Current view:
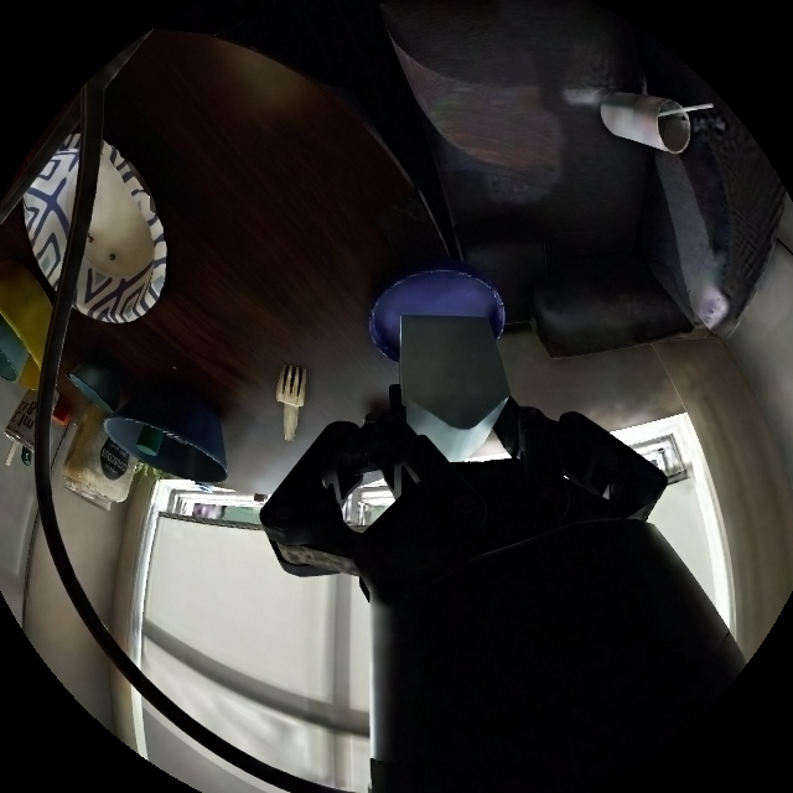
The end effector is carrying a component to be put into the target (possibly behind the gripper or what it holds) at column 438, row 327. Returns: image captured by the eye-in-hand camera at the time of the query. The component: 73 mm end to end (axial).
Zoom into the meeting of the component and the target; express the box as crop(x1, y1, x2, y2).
crop(290, 170, 600, 480)
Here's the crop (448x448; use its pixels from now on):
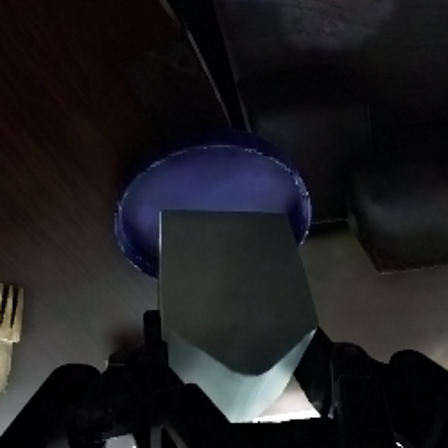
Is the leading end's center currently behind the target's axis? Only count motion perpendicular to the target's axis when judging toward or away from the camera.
No
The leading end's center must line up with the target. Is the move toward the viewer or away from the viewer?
Away
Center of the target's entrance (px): [214, 227]
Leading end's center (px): [217, 254]
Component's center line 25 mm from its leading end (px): [224, 300]
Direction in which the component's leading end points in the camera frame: [-0.02, -0.82, 0.57]
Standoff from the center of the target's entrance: 21.7 mm
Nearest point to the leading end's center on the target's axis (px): [218, 260]
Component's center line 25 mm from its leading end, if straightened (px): [222, 300]
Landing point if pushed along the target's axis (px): [213, 221]
